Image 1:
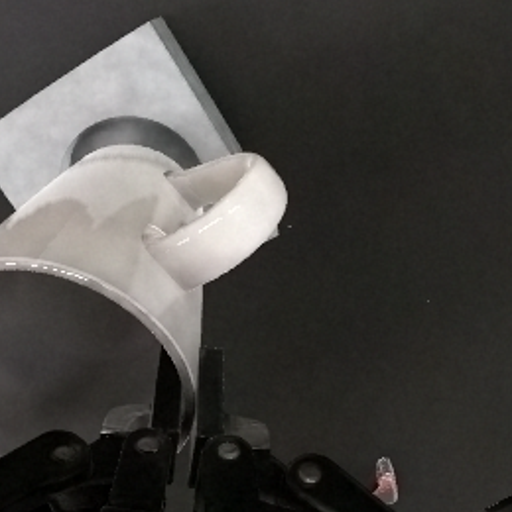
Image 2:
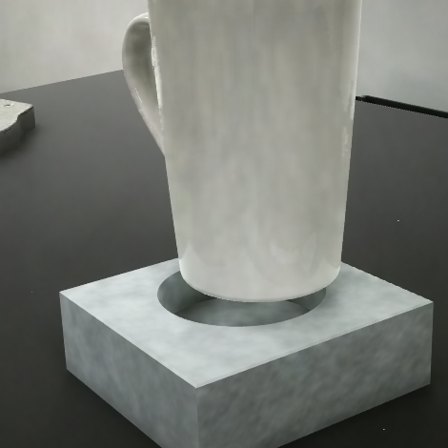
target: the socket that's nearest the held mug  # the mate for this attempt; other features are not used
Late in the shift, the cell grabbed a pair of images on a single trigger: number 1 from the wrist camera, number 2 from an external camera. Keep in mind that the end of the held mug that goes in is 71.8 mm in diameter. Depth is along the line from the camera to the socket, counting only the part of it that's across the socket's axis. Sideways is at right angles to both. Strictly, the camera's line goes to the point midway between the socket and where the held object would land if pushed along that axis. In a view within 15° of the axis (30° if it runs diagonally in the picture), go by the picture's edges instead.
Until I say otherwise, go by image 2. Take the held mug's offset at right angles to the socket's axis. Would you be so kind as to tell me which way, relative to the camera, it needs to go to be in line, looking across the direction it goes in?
Toward the camera
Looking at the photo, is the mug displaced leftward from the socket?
No
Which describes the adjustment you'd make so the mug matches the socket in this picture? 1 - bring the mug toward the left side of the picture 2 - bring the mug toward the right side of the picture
1
